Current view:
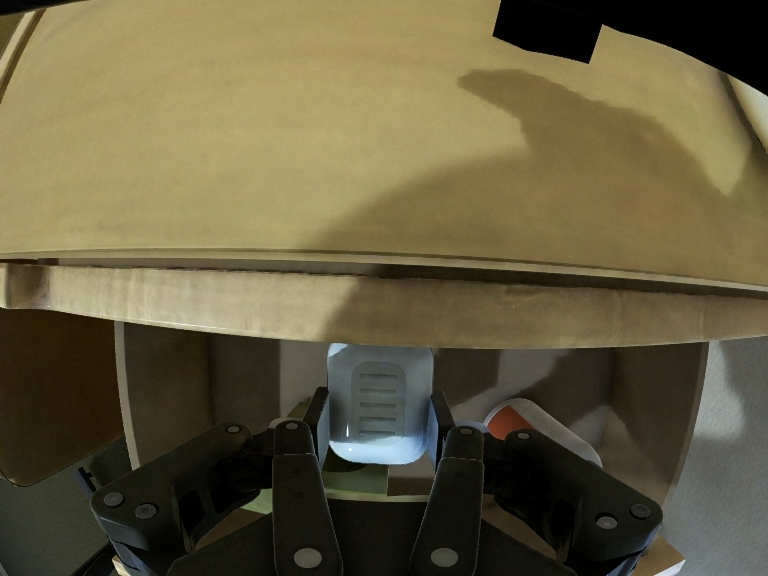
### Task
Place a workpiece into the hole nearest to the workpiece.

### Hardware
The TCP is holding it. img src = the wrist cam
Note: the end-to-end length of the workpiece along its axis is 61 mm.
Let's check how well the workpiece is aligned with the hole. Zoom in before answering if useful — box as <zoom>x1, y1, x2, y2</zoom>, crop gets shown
<zoom>130, 176, 530, 576</zoom>
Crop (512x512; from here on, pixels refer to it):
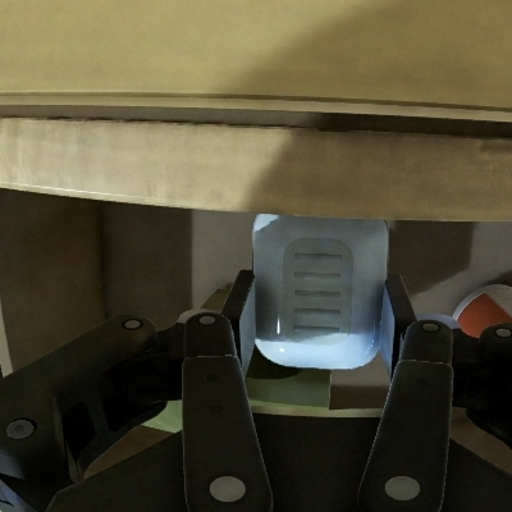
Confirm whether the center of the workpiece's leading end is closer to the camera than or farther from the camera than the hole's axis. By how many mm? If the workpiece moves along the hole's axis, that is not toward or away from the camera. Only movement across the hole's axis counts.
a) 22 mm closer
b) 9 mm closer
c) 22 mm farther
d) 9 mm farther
b
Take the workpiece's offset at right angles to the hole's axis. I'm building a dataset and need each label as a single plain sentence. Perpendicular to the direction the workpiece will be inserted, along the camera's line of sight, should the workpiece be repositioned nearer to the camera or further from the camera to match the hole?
It should be repositioned further from the camera.
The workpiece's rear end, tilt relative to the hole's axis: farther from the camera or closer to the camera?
farther
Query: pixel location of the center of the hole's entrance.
(241, 360)
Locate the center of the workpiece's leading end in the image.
(317, 366)
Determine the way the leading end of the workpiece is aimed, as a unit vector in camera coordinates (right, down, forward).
[-0.03, 1.00, -0.08]
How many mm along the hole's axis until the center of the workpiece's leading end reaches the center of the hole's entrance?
4 mm
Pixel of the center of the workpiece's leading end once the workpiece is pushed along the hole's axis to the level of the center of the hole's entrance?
(316, 375)
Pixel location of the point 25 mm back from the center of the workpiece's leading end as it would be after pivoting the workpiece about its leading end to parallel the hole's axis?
(320, 302)
